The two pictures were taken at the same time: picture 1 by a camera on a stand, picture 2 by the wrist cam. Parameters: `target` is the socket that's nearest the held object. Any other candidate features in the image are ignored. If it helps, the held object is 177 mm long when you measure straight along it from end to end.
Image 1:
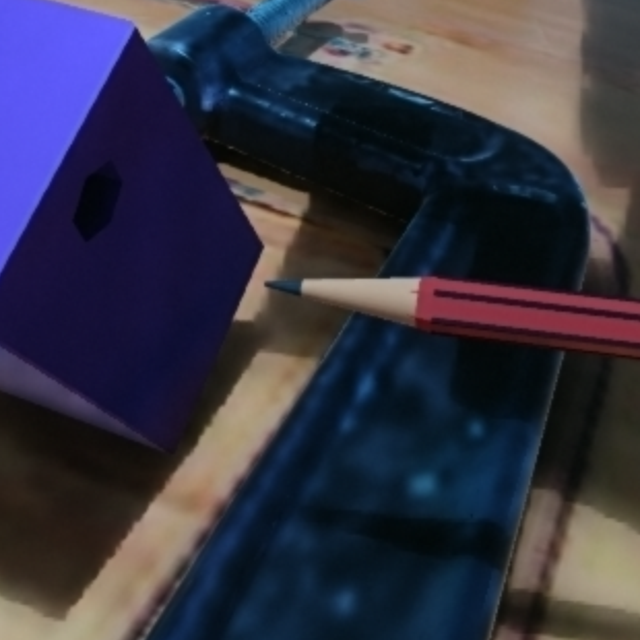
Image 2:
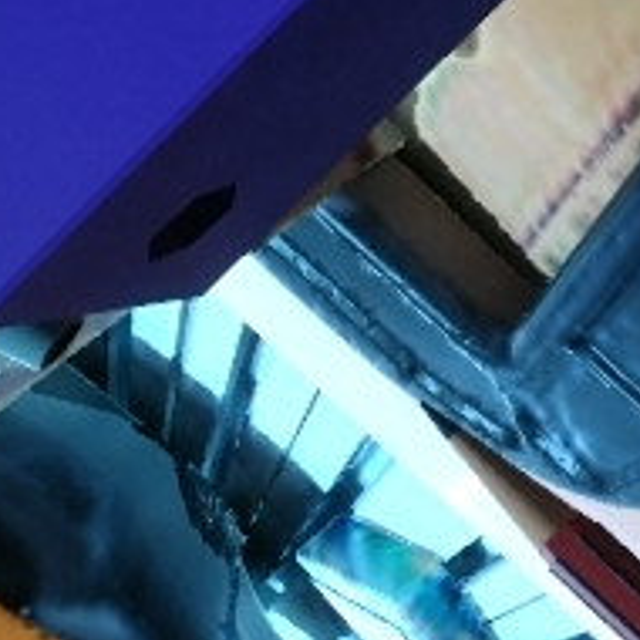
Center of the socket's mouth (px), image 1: (98, 200)
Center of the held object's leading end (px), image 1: (264, 283)
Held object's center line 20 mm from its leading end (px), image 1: (418, 302)
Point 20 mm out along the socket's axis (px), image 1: (230, 242)
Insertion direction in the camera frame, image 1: [-0.94, -0.25, 0.24]
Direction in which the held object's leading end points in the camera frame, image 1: [-0.99, -0.10, 0.12]
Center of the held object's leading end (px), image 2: (421, 402)
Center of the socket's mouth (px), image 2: (192, 223)
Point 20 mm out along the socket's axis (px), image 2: (356, 370)
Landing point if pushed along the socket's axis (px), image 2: (215, 216)
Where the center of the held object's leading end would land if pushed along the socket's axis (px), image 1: (88, 227)
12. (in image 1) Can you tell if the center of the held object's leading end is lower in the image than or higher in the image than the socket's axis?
Lower
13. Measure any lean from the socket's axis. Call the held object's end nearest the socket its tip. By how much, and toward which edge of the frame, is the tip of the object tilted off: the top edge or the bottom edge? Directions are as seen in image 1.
10° toward the bottom edge
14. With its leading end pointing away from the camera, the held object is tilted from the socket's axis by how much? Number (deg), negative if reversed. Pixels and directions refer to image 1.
-5
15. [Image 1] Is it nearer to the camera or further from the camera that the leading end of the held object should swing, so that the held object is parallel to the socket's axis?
Further
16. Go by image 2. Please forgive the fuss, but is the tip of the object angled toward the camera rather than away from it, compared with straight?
No
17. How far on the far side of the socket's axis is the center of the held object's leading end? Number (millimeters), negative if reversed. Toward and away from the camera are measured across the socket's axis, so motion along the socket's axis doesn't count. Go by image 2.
3.2
